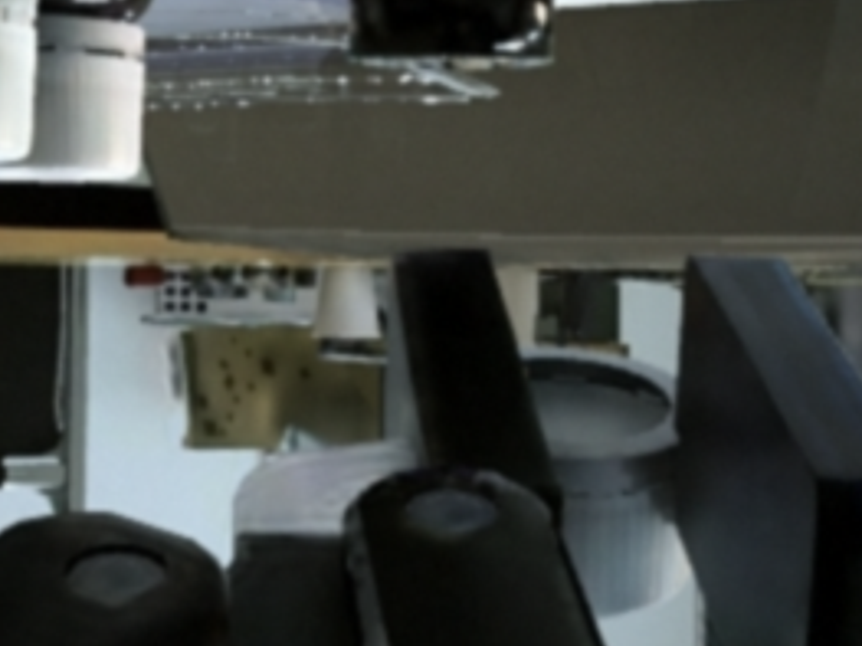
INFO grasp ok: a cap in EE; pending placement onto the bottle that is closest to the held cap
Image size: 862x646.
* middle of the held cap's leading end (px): (564, 397)
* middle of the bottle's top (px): (451, 59)
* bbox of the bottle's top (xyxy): [349, 49, 554, 69]
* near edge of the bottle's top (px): (448, 49)
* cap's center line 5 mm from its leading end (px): (561, 456)
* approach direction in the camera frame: [0.01, -0.99, 0.11]
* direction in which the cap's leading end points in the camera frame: [0.01, -0.97, -0.24]
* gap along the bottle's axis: 26 mm
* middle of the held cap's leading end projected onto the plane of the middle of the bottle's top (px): (564, 63)
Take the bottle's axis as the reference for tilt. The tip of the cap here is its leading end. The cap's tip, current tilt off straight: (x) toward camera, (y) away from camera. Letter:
x
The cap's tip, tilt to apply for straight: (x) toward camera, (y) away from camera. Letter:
y
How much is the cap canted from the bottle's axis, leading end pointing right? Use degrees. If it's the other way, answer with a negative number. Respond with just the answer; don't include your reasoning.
2
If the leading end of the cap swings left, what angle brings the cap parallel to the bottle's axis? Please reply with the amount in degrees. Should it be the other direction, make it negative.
2
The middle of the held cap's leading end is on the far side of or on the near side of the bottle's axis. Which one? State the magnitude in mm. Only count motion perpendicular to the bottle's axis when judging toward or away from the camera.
Unclear from this view: probably between 1 mm to the near side and 10 mm to the far side. A closer look or another angle would help.
